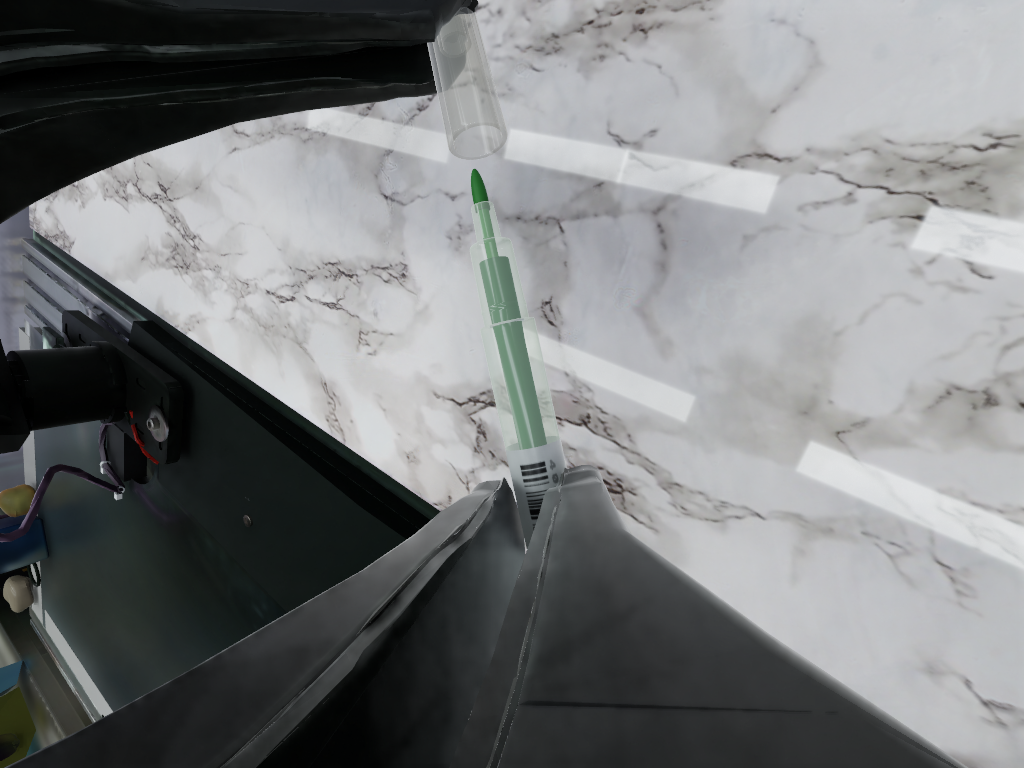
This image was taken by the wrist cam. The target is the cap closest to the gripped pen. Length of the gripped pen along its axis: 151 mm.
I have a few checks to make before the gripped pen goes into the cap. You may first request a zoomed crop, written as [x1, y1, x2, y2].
[360, 80, 590, 310]
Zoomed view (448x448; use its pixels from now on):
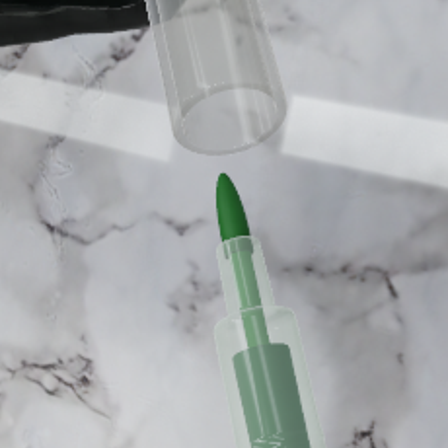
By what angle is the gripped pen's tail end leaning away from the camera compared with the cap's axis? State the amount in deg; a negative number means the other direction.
8.8
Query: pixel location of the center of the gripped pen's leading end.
[222, 172]
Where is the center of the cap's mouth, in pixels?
[230, 120]
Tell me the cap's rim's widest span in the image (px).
96 px
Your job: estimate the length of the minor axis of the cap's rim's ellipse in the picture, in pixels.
57 px
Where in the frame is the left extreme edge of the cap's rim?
[183, 132]
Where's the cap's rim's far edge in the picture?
[236, 147]
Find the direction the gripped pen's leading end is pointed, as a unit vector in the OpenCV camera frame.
[-0.21, -0.98, -0.04]
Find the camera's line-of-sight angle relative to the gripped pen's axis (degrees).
68.8°
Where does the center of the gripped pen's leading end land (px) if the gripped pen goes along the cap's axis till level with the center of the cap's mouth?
[210, 125]
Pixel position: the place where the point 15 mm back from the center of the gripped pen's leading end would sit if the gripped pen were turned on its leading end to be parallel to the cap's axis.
[260, 332]
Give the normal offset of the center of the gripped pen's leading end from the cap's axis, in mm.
1.8 mm
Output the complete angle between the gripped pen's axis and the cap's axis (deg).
8.9°
